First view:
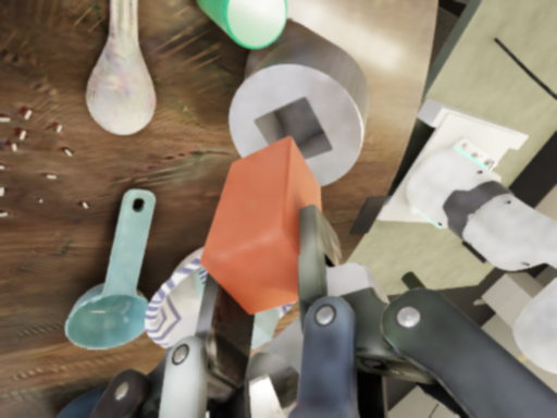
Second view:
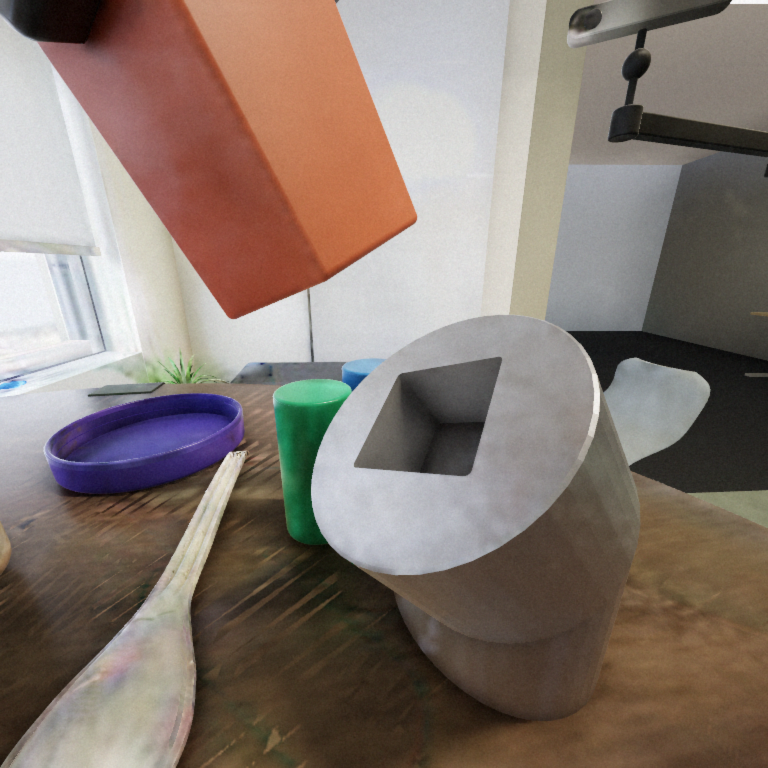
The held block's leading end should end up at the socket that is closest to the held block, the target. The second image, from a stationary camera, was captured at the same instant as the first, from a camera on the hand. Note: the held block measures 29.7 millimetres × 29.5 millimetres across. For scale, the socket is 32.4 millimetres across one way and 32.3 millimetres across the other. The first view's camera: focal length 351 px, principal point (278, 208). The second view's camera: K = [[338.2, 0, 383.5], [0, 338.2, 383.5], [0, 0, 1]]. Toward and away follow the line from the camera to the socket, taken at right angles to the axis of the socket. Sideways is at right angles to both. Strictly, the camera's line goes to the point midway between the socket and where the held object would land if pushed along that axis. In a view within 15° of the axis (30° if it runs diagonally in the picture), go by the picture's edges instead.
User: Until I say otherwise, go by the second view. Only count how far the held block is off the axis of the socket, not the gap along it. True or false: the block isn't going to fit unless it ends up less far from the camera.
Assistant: True

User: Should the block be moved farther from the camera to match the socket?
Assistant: No

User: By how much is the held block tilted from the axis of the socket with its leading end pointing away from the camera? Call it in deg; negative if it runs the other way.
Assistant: -6

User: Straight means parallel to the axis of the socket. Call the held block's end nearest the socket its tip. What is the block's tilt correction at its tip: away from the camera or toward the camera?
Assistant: The tip needs 6° away from the camera.

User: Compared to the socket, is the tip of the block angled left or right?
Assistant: Left.

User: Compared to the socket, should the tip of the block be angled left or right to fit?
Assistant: Right.

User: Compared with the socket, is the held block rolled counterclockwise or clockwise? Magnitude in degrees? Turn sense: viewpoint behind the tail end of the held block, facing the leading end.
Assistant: 1° clockwise

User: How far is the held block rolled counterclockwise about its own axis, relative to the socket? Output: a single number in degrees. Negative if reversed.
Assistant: -1
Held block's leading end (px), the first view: (276, 175)
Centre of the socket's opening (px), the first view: (293, 134)
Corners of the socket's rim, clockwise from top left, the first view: (252, 119), (305, 95), (333, 149), (282, 167)
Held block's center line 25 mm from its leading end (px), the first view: (272, 210)
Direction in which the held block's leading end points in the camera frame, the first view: [0.07, -0.62, 0.78]
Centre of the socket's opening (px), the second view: (425, 412)
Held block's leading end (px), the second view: (324, 271)
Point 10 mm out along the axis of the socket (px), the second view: (404, 385)
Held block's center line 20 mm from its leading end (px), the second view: (264, 158)
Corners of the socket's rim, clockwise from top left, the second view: (399, 373), (503, 355), (469, 476), (351, 467)
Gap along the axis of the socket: 39.6 mm
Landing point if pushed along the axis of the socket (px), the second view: (426, 404)
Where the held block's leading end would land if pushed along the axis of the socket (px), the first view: (296, 131)

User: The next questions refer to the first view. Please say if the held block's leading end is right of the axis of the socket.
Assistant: Yes

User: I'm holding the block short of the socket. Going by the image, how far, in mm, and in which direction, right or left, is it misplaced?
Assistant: 1.0 mm, right

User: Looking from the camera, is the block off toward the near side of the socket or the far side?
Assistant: Near side

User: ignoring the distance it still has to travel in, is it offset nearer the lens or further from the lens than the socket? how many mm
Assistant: nearer the lens, 2.8 mm
